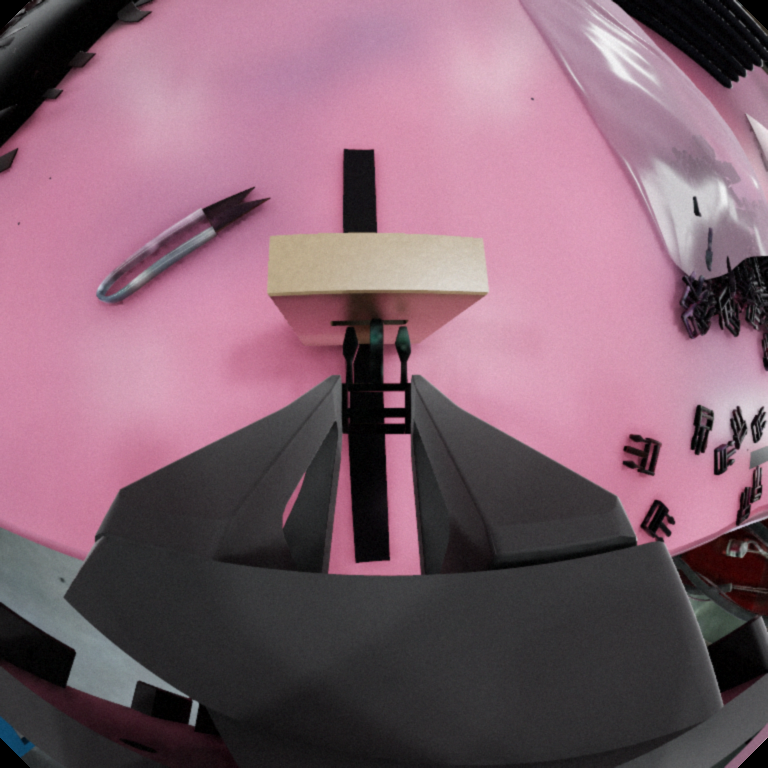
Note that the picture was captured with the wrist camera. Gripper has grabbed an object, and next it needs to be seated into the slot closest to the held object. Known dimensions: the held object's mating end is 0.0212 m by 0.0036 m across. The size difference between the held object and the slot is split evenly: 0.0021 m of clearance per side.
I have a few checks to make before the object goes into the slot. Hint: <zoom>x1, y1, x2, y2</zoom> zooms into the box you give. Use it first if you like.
<zoom>300, 280, 470, 450</zoom>
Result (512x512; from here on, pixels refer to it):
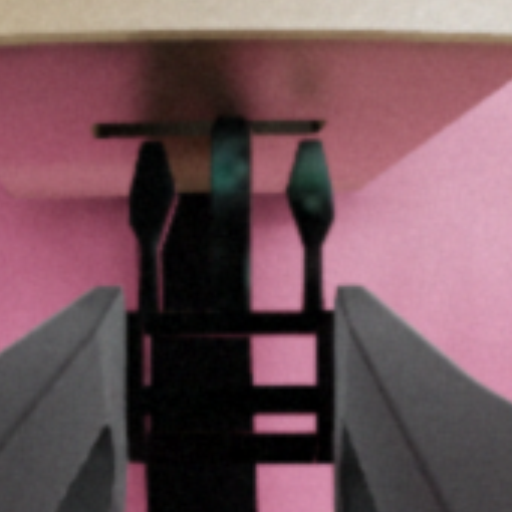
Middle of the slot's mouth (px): (208, 128)
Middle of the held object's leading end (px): (231, 119)
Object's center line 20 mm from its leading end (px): (231, 309)
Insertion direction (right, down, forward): [-0.04, -1.00, 0.04]
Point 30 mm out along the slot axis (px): (217, 404)
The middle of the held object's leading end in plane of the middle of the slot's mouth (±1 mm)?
Yes
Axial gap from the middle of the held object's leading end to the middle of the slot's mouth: 0.2 mm
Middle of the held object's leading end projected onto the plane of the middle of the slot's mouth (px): (231, 117)
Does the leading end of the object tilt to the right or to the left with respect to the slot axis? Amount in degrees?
2° right
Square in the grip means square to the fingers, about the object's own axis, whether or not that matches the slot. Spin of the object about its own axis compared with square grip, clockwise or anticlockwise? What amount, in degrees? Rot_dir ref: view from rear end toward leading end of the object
2° anticlockwise
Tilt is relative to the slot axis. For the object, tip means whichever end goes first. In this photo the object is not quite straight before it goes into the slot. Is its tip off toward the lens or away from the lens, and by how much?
Away from the lens, 3°
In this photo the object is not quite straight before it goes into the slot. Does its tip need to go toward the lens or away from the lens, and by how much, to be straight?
Toward the lens, 3°
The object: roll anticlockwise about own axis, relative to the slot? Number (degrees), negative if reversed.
9
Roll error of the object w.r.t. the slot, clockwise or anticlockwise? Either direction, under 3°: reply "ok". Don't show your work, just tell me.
Anticlockwise
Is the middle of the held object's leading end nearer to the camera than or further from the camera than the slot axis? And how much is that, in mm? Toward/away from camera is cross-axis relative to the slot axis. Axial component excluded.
5.2 mm nearer
